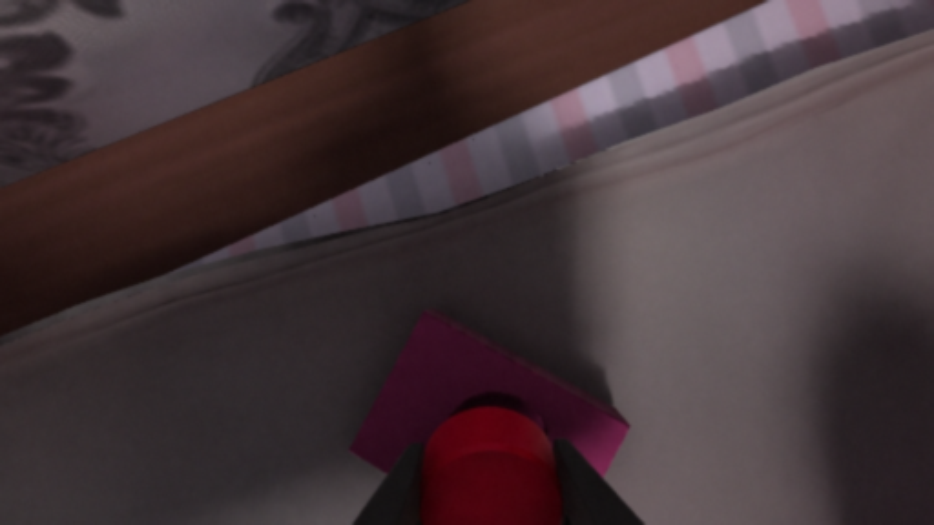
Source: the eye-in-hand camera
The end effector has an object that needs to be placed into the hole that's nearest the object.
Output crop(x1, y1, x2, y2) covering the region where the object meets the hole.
crop(370, 255, 640, 525)
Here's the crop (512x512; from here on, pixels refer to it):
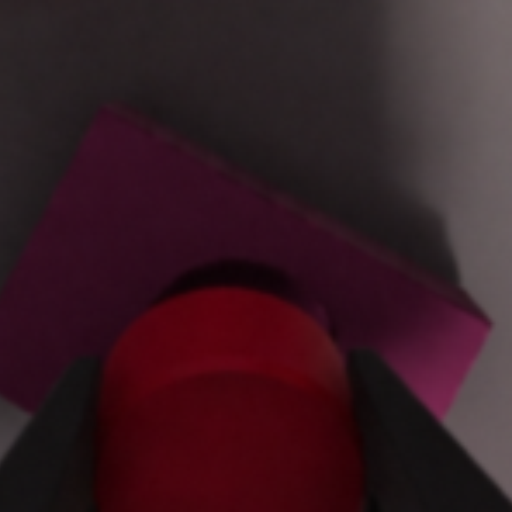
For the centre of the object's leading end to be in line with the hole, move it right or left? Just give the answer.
Right
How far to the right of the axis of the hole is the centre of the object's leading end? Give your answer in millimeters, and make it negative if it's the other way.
-1
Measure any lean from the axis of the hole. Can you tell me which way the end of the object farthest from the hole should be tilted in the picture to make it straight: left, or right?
Left
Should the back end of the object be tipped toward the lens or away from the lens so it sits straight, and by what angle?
Toward the lens, 16°
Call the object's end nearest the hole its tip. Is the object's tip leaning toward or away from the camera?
It's leaning toward the camera.
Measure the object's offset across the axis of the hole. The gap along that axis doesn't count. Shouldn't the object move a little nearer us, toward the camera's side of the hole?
No
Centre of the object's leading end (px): (224, 399)
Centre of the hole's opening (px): (237, 364)
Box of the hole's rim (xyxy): [135, 260, 340, 470]
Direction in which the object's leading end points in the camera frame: [0.01, -0.24, 0.97]
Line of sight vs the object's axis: 37 degrees
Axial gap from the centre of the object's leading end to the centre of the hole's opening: 31 mm
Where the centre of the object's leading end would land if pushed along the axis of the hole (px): (234, 323)
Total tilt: 18 degrees
